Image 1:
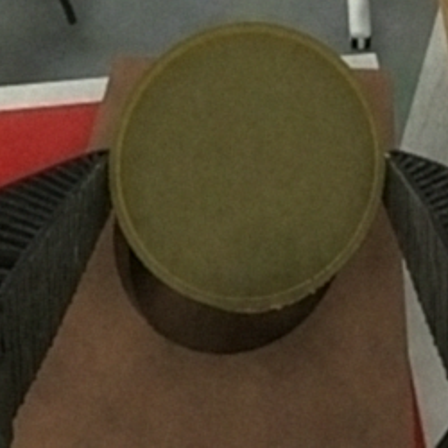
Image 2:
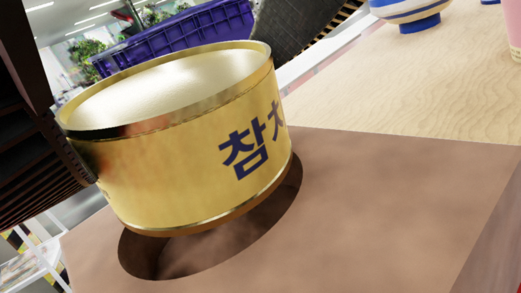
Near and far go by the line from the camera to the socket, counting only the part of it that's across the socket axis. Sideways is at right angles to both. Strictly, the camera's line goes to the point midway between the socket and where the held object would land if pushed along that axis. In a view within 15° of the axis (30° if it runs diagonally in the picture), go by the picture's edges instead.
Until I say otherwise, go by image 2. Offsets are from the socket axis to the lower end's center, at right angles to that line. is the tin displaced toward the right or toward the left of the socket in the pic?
toward the right
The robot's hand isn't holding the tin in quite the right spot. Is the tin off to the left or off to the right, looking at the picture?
It's off to the right.
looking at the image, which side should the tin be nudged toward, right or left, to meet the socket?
left
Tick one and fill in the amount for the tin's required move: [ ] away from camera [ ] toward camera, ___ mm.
Toward camera, 11.1 mm
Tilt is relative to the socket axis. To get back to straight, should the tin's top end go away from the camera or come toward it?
Away
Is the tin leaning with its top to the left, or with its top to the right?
Top to the right
